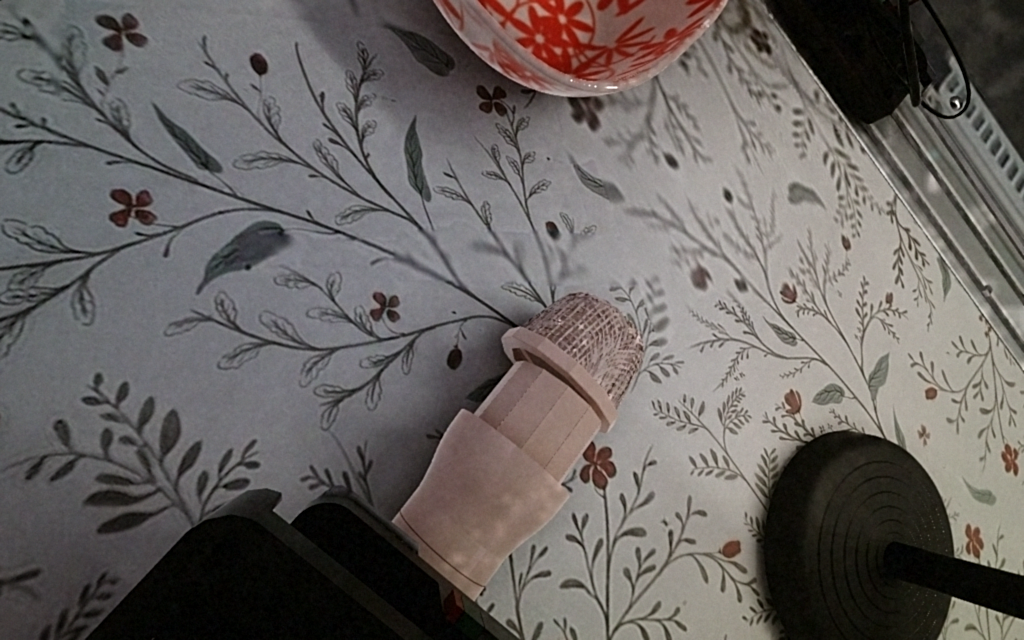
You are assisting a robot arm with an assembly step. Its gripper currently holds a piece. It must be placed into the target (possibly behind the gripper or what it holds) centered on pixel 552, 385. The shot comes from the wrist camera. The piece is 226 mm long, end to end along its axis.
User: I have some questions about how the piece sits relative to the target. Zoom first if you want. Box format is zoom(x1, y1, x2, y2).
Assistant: zoom(330, 250, 690, 610)
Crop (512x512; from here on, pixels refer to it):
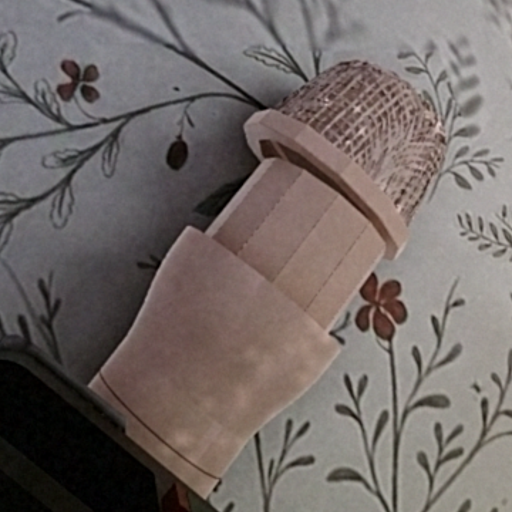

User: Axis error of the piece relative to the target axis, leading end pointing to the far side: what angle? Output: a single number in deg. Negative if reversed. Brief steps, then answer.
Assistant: If it were straight, the piece would be seen about 77° from end-on
It's seen about 77° from end-on
Its back end leans 77 - 77 = 0°
Answer: 0

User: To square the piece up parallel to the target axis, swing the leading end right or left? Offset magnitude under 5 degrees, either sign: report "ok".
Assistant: ok

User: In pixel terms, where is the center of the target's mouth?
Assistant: [316, 192]

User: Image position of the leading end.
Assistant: [323, 206]

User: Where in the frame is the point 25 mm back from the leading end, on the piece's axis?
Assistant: [261, 288]

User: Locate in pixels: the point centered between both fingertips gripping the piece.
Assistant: [87, 497]

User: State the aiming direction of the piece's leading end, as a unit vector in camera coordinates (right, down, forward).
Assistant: [0.62, -0.73, 0.29]

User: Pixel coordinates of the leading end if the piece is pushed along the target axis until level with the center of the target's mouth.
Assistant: [330, 198]

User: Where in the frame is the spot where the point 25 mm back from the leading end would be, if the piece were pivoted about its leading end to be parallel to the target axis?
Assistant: [256, 283]
